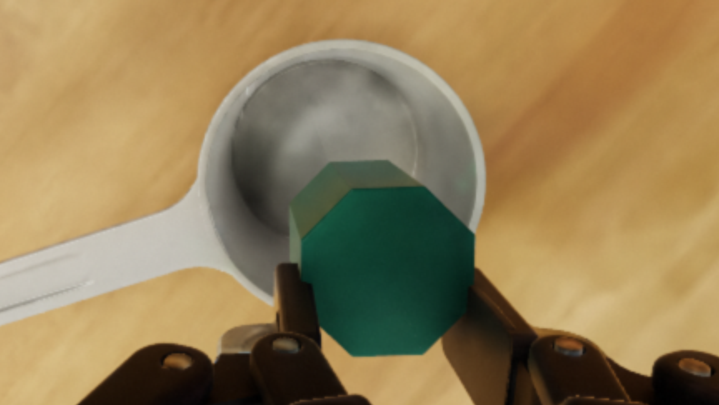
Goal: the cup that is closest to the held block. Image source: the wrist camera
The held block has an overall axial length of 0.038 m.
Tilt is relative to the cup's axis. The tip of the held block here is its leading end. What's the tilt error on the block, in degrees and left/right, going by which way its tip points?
2° left

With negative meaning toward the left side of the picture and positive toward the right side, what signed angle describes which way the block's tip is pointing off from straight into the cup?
-2°

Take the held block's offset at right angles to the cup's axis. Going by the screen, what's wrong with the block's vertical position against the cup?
It's low

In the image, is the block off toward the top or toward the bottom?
Bottom

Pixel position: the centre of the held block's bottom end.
(358, 229)

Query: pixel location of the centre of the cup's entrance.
(340, 185)

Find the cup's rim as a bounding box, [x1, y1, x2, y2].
[206, 49, 476, 314]

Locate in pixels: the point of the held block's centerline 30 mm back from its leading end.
(381, 262)

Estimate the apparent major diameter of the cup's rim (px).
271 px

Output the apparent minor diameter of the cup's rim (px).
263 px

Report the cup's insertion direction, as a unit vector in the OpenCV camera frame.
[0.02, -0.13, 0.99]

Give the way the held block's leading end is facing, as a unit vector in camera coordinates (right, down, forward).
[-0.02, -0.11, 0.99]

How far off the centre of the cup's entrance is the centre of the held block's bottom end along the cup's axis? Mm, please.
Hard to tell from nearly end-on: roughly 19 to 41 mm. A look from the side would help.

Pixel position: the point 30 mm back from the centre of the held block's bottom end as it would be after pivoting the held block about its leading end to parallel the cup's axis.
(375, 264)

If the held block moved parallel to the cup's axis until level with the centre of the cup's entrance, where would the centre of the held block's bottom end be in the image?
(349, 209)

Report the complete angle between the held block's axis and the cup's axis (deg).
3°
